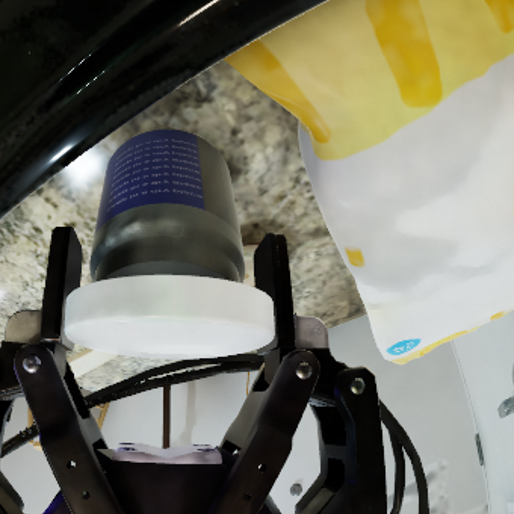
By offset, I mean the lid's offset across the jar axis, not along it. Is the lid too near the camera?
Yes
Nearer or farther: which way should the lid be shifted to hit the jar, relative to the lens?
Farther
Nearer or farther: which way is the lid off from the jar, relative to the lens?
Nearer
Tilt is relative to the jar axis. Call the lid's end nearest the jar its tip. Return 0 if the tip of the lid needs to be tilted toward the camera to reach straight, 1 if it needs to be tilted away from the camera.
1
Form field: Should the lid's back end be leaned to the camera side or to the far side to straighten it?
The back end should be leaned 16.6° to the camera side.
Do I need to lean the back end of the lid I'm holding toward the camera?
Yes.
